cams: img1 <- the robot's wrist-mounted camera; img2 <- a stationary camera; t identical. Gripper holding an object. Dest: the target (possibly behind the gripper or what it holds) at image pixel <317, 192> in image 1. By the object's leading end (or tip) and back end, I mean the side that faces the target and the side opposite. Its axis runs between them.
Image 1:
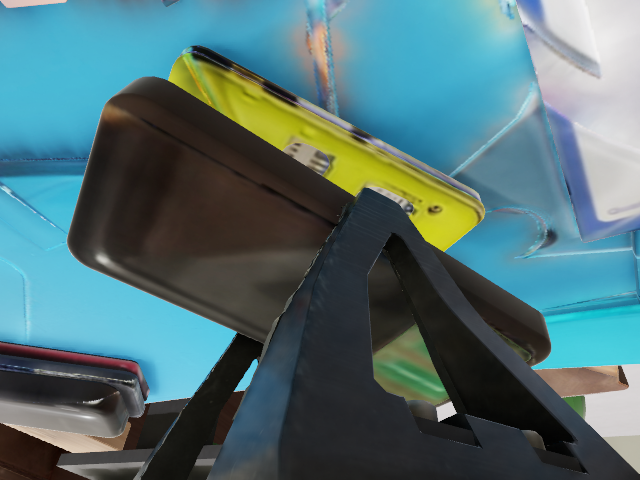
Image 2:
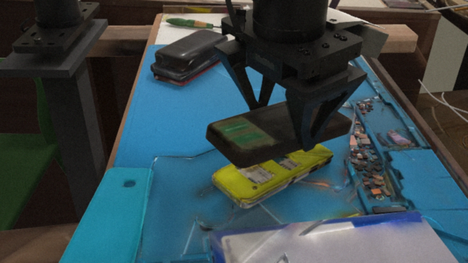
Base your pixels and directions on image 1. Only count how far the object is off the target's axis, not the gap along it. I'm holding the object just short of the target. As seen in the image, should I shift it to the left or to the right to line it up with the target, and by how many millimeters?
To the left, 3 mm
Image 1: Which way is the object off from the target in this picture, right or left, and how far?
Right, 3 mm
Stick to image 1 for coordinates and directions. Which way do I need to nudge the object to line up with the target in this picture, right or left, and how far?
Left, 3 mm
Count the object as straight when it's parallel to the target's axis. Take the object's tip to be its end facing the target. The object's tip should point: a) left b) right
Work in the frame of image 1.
a
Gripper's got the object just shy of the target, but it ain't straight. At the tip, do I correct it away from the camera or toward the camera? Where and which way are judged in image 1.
Toward
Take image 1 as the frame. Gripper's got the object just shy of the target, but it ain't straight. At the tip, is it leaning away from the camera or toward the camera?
Away
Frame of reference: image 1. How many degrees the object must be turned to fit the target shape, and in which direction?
4° counterclockwise
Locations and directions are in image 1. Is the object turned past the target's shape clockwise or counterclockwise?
clockwise
